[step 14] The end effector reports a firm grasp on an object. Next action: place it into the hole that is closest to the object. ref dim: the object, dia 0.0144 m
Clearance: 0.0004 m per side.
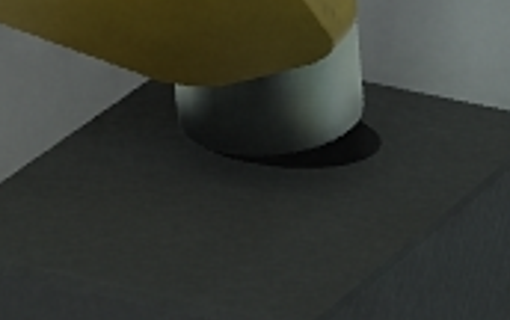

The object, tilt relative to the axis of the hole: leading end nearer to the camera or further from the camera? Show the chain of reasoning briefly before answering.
If it were straight, the object would be seen about 71° from end-on
It's seen about 66° from end-on
Its rear end leans 71 - 66 = 5° nearer to the camera, so its leading end points further from the camera
So: further

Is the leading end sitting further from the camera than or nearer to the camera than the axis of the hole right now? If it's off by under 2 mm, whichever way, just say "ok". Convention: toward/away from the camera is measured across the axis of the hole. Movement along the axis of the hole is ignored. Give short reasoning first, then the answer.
Leading end at [271, 120], hole at [284, 135]
Gap along the axis ≈ 2.0 mm
Pushed straight in, it lands at [269, 145]
Its miss has a component of 11.2 px nearer to the camera
Scale that way ≈ 4.25 px/mm
Offset = 11.2 / 4.25 = 2.6 mm
So: nearer

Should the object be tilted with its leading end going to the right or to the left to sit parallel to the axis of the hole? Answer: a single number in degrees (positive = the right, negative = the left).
-9

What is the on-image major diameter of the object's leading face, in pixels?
185 px

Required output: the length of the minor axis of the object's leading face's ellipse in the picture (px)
75 px

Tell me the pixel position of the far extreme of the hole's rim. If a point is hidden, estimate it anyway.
[287, 103]

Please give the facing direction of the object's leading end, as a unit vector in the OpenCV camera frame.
[0.09, 0.94, 0.34]

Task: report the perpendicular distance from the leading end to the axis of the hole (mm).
2.9 mm
